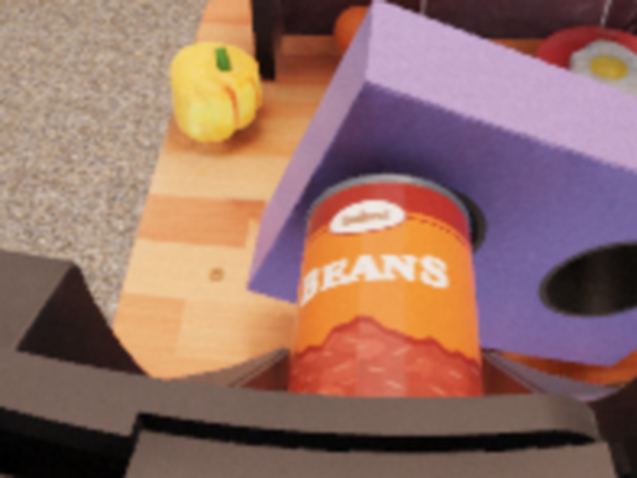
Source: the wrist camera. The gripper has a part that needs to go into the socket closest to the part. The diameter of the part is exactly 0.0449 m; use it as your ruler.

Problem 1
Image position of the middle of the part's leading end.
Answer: [388, 228]

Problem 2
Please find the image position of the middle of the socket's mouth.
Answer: [401, 232]

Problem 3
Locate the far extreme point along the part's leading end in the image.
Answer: [386, 275]

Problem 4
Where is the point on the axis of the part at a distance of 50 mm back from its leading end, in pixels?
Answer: [384, 391]

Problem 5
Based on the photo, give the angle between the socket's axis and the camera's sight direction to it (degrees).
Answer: 55 deg

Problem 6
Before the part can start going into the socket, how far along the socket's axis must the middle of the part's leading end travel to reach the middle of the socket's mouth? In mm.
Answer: 9.8 mm

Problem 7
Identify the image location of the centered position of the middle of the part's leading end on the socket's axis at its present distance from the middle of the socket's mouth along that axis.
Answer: [400, 258]

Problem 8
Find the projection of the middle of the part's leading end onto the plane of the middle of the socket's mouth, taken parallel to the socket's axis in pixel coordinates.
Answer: [389, 200]

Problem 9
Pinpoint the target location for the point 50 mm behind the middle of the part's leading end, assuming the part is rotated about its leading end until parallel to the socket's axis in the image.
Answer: [377, 396]

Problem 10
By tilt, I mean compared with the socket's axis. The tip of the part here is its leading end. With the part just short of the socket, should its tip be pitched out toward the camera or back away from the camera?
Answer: Out toward the camera

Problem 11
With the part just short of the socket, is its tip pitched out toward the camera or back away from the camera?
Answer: Back away from the camera

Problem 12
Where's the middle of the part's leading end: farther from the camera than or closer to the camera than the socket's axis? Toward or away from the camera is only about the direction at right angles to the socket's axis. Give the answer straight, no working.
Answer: Closer

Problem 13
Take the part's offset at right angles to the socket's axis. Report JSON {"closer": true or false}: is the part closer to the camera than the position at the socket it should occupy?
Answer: {"closer": true}

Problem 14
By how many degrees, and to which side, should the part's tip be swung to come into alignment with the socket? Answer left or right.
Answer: 2 degrees, right

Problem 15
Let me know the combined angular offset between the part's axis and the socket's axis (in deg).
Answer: 4 deg
